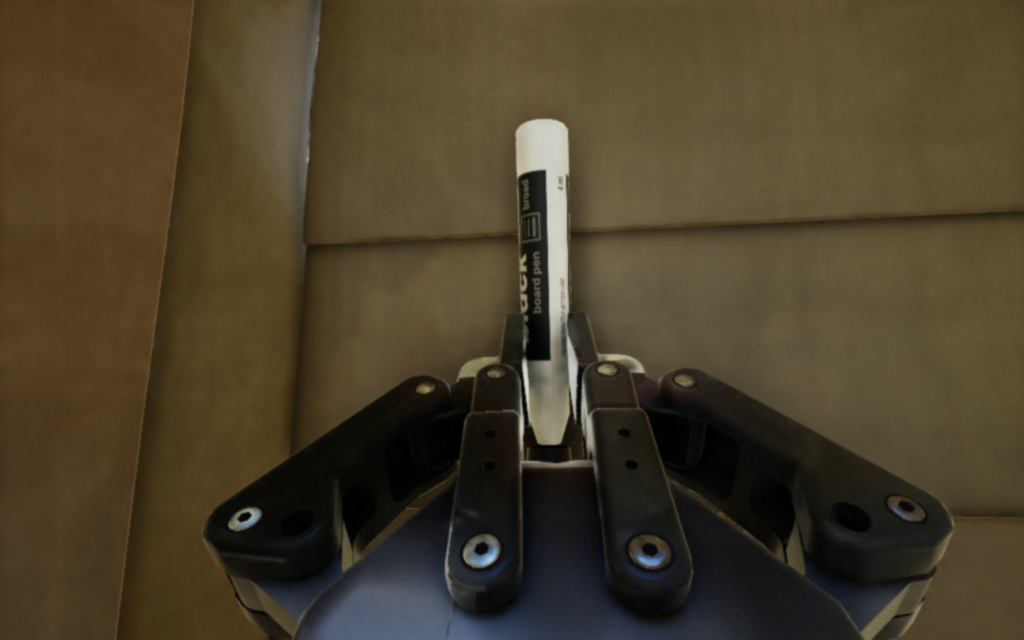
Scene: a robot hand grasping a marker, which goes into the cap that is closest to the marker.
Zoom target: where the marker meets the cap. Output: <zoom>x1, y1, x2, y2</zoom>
<zoom>480, 330, 660, 510</zoom>
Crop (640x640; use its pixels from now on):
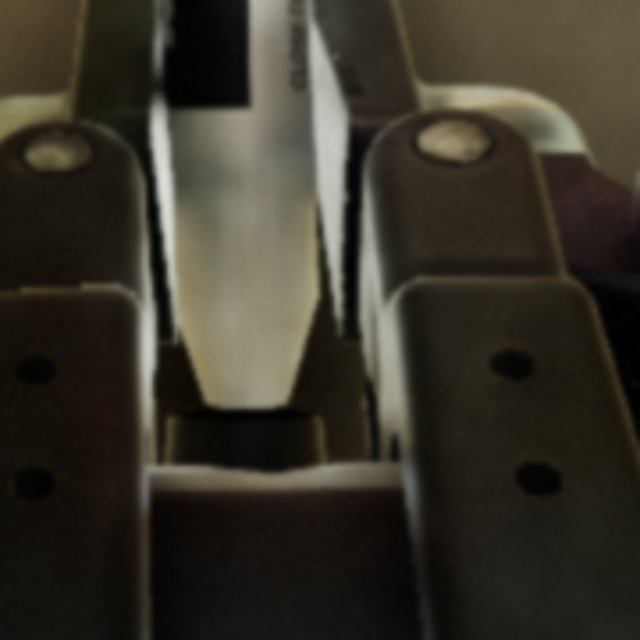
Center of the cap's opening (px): (244, 418)
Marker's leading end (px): (246, 400)
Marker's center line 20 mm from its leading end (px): (241, 193)
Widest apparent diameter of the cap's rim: 145 px
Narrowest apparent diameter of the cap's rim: 13 px
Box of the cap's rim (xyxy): [171, 412, 316, 424]
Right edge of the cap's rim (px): (318, 418)
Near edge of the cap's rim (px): (244, 424)
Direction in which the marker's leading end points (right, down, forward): [0.02, 1.00, -0.05]
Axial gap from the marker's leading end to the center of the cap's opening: 1.9 mm
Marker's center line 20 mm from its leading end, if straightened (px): (242, 192)
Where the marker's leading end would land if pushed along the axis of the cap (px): (246, 420)
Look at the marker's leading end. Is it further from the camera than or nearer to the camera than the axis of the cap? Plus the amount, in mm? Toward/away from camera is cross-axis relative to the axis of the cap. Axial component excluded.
Unclear from this view: probably between 11.0 mm nearer and 7.0 mm further. A closer look or another angle would help.
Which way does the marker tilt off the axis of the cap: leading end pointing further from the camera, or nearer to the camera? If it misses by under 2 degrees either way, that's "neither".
Further
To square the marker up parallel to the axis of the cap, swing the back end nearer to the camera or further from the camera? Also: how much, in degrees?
Further, 8 degrees
